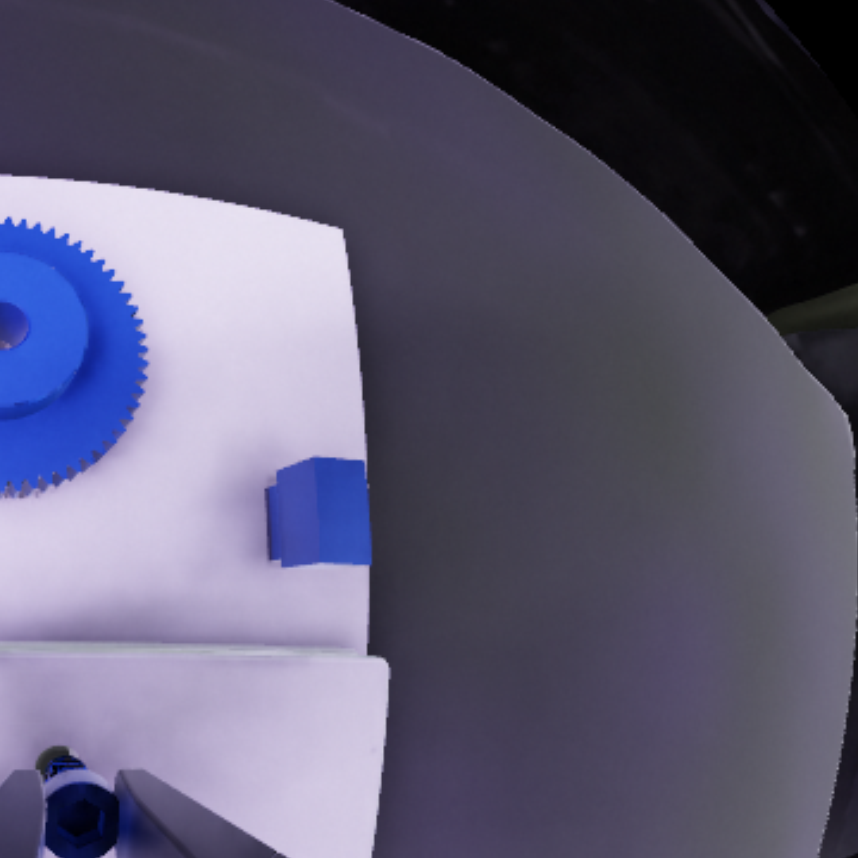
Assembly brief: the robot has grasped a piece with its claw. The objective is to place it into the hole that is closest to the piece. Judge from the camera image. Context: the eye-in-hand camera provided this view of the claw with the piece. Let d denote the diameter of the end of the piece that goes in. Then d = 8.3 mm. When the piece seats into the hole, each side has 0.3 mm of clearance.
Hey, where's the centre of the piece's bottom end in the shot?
(65, 776)
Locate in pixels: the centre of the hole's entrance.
(58, 768)
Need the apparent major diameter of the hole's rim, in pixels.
46 px
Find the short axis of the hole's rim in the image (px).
44 px
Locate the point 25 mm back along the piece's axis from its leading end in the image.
(76, 817)
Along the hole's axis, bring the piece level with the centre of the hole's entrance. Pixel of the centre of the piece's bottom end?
(60, 769)
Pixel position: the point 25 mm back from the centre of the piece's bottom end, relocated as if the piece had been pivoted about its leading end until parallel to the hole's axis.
(93, 812)
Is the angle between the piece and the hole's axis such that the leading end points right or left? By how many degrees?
right, 6°
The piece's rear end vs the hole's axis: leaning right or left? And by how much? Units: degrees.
left, 6°
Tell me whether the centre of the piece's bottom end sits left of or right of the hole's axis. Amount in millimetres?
0 mm
